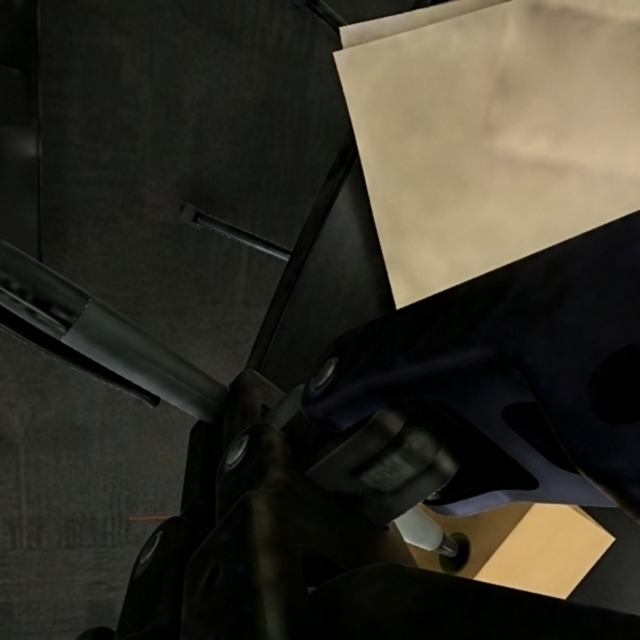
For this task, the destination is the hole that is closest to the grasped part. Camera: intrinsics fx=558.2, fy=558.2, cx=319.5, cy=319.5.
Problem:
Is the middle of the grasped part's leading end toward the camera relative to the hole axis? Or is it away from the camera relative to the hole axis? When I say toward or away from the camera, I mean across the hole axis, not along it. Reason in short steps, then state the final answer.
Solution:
Leading end at (453, 549), hole at (454, 553)
Gap along the axis ≈ 2.5 mm
Pushed straight in, it lands at (459, 553)
Its miss has a component of 4.7 px toward the camera
Scale that way ≈ 2.75 px/mm
Offset = 4.7 / 2.75 = 1.7 mm
Final answer: toward
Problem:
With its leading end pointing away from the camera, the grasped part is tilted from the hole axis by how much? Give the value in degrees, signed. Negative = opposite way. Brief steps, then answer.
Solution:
If it were straight, the grasped part would be seen about 46° from end-on
It's seen about 44° from end-on
Its rear end leans 46 - 44 = 2° toward the camera, so its leading end points away from the camera
Final answer: 2
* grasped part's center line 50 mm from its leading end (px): (317, 466)
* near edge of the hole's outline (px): (466, 560)
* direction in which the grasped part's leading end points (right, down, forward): [0.73, 0.56, 0.39]
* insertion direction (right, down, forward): [0.76, 0.53, 0.36]
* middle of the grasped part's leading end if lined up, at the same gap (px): (448, 549)
